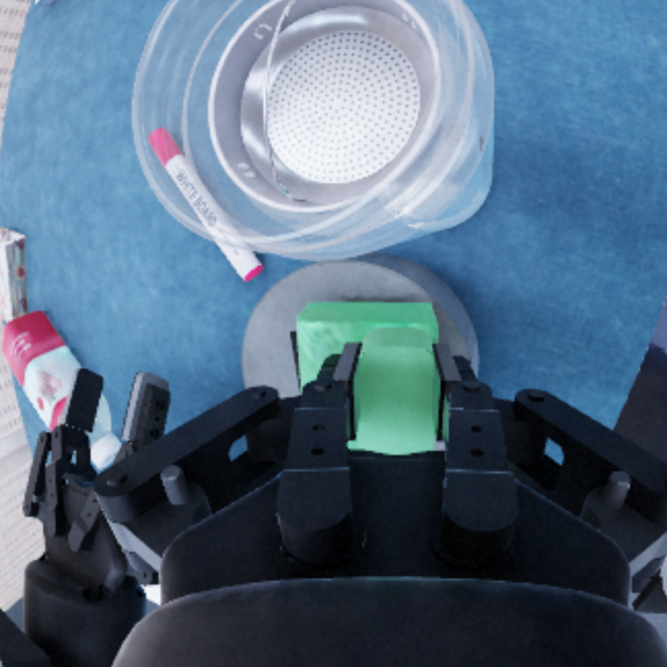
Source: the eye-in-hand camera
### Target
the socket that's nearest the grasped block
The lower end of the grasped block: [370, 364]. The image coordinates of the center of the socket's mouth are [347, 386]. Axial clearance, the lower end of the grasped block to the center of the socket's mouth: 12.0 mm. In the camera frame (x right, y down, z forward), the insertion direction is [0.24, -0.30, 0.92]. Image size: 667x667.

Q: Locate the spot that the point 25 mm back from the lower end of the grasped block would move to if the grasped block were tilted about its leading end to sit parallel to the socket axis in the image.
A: [354, 383]
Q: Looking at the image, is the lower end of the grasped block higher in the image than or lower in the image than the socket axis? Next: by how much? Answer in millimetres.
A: 19.7 mm higher
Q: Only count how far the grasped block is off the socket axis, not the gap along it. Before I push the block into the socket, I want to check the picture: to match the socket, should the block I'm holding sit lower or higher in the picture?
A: lower
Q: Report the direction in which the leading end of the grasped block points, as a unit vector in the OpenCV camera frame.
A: [0.02, -0.31, 0.95]
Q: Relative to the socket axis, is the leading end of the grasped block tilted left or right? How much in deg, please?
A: 13° left
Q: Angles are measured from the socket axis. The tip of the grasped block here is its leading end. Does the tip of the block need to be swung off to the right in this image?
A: Yes.
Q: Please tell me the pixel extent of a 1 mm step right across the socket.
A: 1.7
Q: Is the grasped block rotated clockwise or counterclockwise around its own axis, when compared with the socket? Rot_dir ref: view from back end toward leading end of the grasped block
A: clockwise
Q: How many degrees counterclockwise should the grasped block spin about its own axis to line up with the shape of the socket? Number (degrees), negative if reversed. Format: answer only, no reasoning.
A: 6
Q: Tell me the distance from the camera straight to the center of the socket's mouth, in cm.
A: 23.0 cm
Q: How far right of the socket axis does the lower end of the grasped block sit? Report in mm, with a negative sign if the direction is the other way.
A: 17.1
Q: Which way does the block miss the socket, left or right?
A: right
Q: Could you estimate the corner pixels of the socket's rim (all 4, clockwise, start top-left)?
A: [289, 330], [395, 328], [405, 440], [307, 434]
